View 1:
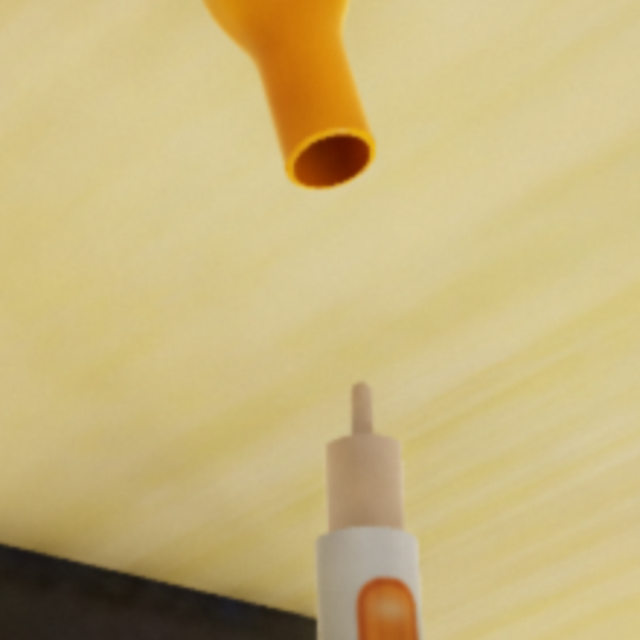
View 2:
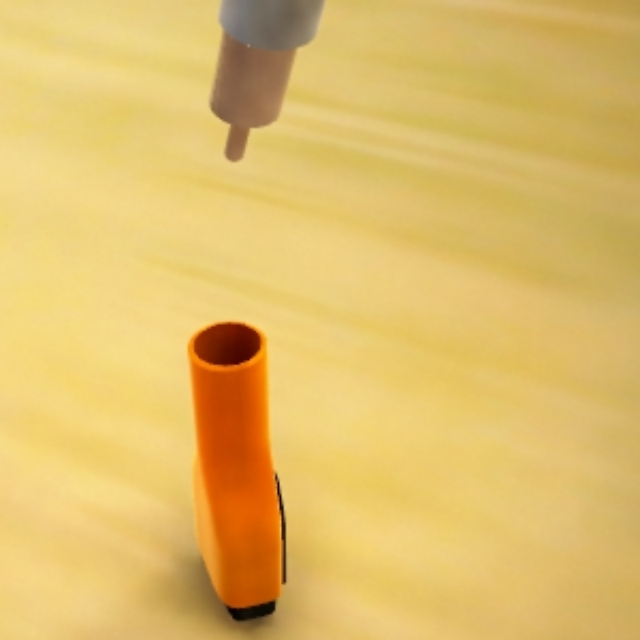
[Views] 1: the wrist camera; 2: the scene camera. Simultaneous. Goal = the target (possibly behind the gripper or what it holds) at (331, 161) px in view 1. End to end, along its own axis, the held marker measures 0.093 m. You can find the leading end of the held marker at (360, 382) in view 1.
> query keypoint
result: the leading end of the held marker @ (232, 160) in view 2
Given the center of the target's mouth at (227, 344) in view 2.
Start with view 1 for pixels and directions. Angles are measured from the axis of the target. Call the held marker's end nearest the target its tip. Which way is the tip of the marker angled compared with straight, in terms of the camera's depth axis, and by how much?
Toward the camera, 7°
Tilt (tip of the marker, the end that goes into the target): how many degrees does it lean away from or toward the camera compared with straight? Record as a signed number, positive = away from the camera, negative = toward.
-7°
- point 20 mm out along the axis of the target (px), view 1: (372, 303)
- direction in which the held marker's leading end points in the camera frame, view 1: [0.03, -0.95, 0.32]
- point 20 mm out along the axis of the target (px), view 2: (220, 214)
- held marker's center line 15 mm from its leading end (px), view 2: (258, 43)
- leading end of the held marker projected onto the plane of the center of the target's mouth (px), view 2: (241, 357)
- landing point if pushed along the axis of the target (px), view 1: (302, 170)
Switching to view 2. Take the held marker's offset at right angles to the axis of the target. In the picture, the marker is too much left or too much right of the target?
Too much right
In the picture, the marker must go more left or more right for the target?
More left
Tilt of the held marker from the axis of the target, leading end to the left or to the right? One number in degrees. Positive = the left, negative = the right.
12
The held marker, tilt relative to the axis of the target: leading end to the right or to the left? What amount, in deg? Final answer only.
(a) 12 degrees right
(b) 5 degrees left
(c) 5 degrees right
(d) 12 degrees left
d
